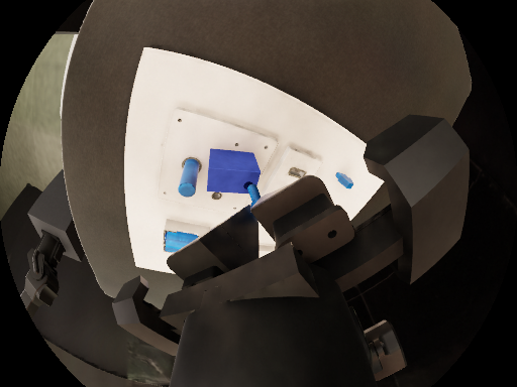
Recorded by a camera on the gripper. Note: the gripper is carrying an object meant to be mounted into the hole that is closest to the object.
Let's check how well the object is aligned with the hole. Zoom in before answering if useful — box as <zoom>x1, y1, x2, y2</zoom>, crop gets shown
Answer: <zoom>210, 110, 320, 220</zoom>
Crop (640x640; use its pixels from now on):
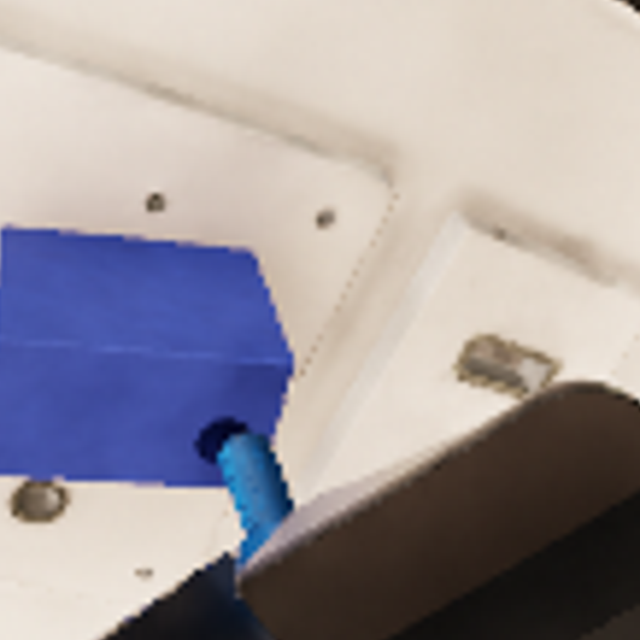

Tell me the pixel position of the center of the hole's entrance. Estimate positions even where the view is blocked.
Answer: (224, 442)

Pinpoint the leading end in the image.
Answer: (245, 451)

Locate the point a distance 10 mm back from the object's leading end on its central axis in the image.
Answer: (261, 498)

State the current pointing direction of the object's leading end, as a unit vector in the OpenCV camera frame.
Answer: [-0.26, -0.69, 0.68]

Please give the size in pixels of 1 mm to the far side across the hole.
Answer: 5.1

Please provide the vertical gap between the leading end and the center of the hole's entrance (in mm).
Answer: 6.1

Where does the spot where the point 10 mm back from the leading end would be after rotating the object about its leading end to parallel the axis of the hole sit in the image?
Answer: (256, 495)

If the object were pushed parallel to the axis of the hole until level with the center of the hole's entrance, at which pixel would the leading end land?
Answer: (238, 427)

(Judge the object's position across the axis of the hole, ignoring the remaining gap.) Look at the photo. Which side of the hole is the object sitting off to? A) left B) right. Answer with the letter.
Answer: B

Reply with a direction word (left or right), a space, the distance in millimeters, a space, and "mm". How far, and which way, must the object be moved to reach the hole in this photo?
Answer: left 2.7 mm

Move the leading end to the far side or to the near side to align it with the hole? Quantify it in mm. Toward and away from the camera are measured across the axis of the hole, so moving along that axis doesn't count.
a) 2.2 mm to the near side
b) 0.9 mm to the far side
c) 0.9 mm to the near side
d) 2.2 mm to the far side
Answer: d

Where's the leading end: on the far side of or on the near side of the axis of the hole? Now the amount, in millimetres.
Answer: 2.2 mm to the near side

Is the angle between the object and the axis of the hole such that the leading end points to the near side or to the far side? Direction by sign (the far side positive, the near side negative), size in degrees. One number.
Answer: -6

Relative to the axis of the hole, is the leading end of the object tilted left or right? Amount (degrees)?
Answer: 3° left
